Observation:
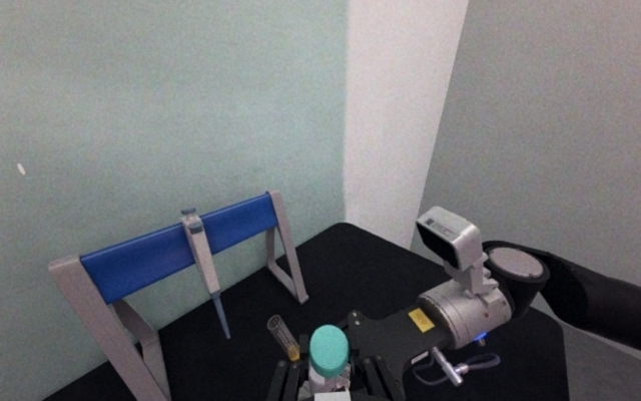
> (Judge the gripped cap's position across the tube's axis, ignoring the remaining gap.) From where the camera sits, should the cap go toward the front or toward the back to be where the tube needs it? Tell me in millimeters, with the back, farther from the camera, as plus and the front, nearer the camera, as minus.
+1.8 mm
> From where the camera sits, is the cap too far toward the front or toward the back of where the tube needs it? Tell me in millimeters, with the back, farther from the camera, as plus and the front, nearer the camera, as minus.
-1.8 mm
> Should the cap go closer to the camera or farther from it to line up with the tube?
Farther
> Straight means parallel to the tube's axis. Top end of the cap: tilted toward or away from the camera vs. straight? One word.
toward
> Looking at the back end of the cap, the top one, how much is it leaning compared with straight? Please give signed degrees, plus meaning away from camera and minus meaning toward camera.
-5.5°
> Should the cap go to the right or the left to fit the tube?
It should go to the left.
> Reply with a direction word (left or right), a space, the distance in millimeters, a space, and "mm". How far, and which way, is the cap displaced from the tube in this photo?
right 6.3 mm
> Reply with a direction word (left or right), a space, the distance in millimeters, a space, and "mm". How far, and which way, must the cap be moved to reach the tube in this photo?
left 6.3 mm
